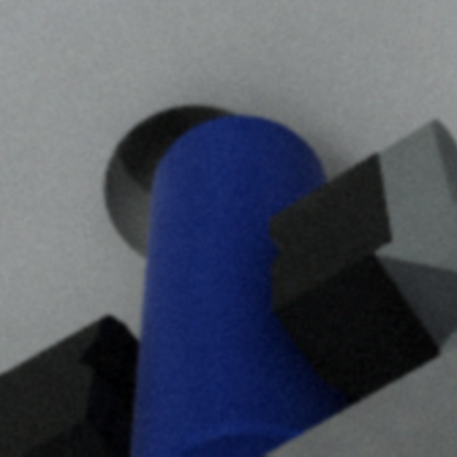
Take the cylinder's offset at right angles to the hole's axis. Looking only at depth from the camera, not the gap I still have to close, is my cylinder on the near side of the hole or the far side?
It's on the near side.
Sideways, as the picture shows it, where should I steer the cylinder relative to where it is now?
Further left
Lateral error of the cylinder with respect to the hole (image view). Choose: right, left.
Right
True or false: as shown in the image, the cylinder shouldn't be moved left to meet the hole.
False
